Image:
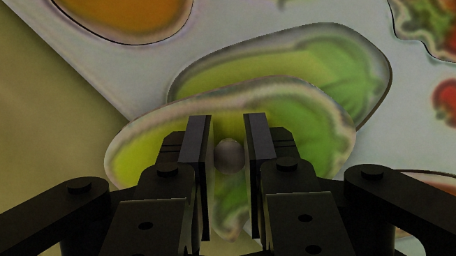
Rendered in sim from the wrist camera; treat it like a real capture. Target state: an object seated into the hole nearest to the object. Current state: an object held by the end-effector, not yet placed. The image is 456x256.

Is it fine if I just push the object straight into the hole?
Not yet. Shift the object 22.2 mm right and 9.1 mm towards the camera. Then slide it straight in.
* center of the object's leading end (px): (234, 151)
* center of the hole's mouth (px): (283, 94)
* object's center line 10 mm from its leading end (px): (235, 161)
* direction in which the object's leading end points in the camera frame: [-0.07, -0.22, 0.97]

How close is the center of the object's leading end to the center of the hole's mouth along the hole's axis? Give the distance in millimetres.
Unclear from nearly end-on: probably 16 to 36 mm. A side view would settle it.
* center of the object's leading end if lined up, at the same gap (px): (291, 108)
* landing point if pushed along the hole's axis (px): (233, 134)
